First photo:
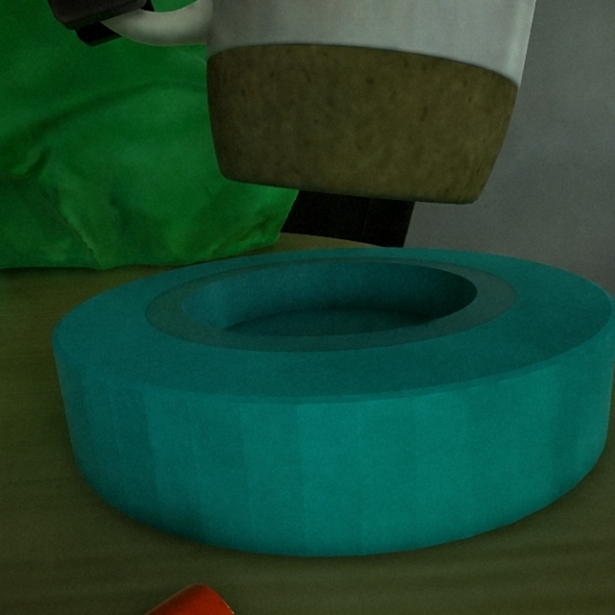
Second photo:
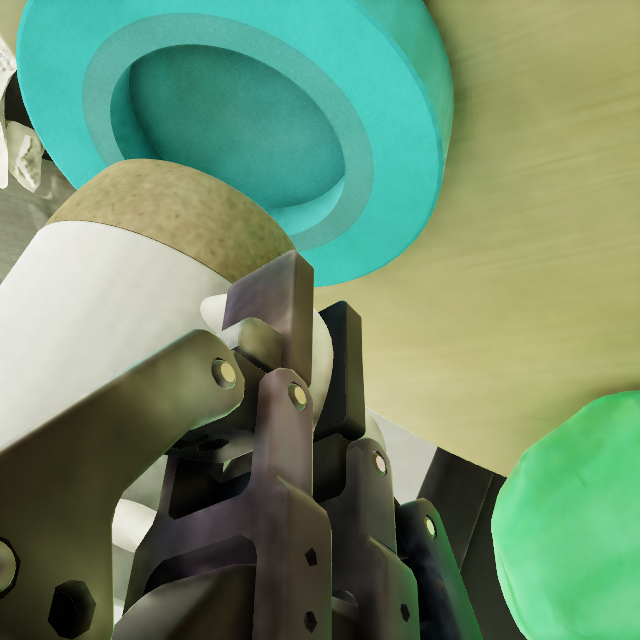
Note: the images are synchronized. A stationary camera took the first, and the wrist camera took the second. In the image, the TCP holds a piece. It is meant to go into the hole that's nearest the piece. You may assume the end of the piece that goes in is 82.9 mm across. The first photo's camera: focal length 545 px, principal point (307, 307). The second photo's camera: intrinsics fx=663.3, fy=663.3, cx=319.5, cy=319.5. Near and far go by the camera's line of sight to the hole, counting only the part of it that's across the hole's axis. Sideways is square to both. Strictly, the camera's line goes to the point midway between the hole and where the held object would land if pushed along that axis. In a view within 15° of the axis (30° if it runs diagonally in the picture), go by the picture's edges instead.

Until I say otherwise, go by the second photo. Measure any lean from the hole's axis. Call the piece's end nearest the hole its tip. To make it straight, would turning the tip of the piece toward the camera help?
No
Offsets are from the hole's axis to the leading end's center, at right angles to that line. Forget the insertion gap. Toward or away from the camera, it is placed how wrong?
Too far away from the camera
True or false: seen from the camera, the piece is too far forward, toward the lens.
False
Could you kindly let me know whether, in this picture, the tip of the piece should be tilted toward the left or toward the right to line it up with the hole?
The tip should be tilted toward the left.
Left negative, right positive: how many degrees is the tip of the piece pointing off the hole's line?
4°
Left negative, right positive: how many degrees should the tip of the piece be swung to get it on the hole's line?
-4°
